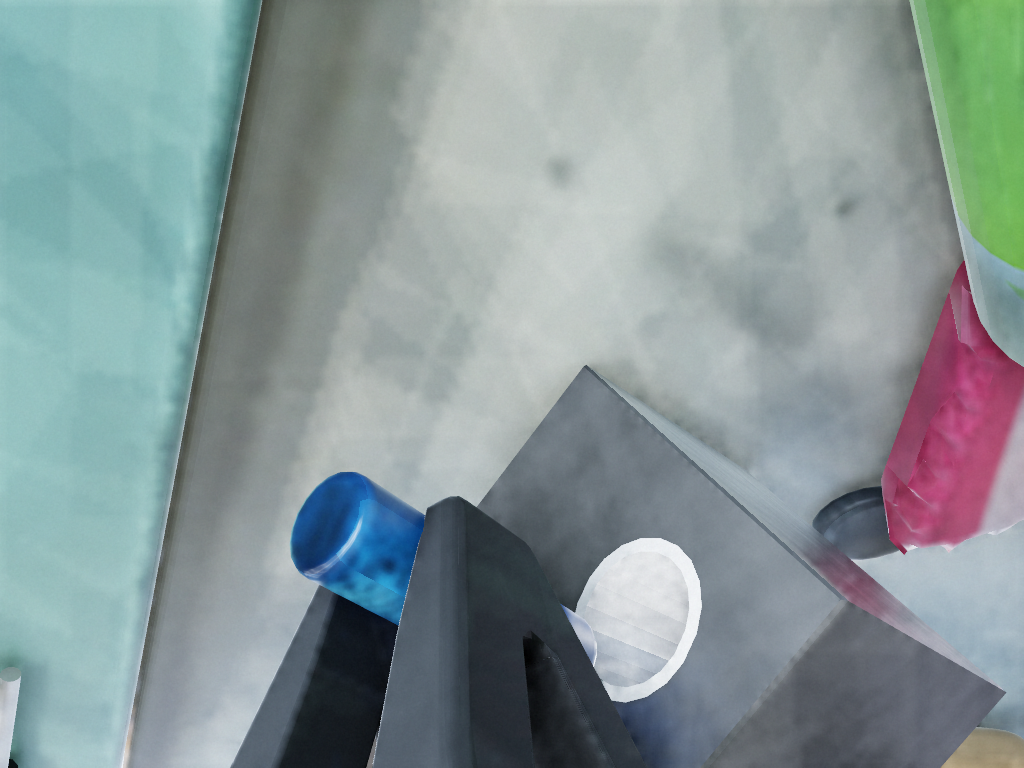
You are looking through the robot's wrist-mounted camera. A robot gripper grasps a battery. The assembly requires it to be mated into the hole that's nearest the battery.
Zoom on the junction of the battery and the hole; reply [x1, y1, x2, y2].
[310, 208, 870, 768]
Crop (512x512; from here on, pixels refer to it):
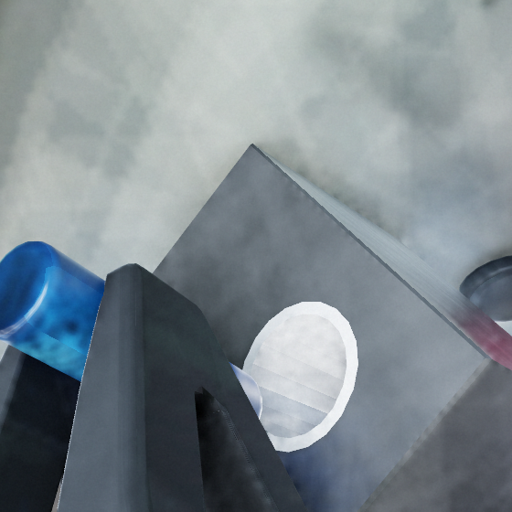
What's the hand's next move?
Swing the battery's rear end 6° down in the image and 7° away from the camera, pivoting on its leading end. Move the battery 7.6 mm up in the image and 6.2 mm toward the camera. Then slide it straight in.
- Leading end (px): [232, 413]
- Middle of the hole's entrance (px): [295, 374]
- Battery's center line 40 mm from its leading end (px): [29, 299]
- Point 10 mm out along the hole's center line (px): [246, 352]
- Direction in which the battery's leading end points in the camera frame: [0.55, 0.48, 0.68]
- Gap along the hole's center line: 2.0 mm
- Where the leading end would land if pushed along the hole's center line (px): [242, 416]
